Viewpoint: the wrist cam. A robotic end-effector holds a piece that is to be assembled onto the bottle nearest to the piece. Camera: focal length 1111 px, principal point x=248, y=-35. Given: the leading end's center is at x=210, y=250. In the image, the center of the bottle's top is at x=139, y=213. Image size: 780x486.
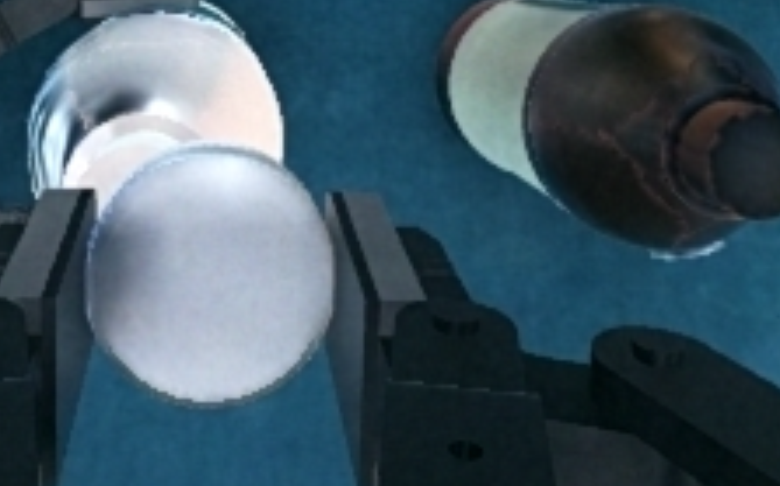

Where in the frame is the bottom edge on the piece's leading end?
x=210, y=362
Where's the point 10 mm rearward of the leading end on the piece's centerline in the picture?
x=210, y=269
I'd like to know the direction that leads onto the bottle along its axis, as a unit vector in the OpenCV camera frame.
[-0.04, 0.00, 1.00]
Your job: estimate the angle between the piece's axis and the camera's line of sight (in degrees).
15
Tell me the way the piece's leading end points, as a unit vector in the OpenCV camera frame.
[-0.03, -0.01, 1.00]
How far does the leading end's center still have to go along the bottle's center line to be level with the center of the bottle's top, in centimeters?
Unclear when looking along the axis: about 3.20 to 5.40 cm. A look from the side would settle it.
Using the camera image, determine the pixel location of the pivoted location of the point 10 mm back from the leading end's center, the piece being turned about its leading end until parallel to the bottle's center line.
x=211, y=269
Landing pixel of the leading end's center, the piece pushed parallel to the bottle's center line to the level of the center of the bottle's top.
x=208, y=188
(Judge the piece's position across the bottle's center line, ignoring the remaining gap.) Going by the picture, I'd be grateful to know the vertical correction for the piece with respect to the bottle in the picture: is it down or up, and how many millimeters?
Down, 4.4 mm
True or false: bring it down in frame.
True
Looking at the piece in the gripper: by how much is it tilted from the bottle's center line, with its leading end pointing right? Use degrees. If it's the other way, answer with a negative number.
1
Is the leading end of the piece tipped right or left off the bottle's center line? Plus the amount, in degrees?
1° right
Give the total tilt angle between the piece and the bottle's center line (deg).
1
